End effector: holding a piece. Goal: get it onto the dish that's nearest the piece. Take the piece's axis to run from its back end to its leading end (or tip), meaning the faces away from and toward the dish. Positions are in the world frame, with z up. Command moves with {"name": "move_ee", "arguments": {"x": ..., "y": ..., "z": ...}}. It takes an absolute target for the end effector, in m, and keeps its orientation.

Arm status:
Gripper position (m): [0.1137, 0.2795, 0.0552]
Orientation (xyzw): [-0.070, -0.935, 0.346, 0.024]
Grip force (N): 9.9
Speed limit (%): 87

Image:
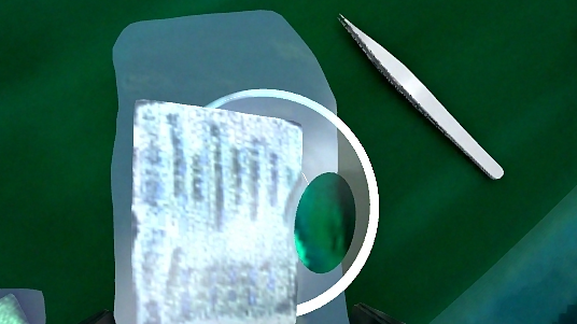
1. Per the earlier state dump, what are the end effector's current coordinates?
[0.1137, 0.2795, 0.0552]

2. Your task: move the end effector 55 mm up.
{"name": "move_ee", "arguments": {"x": 0.1137, "y": 0.2795, "z": 0.1102}}
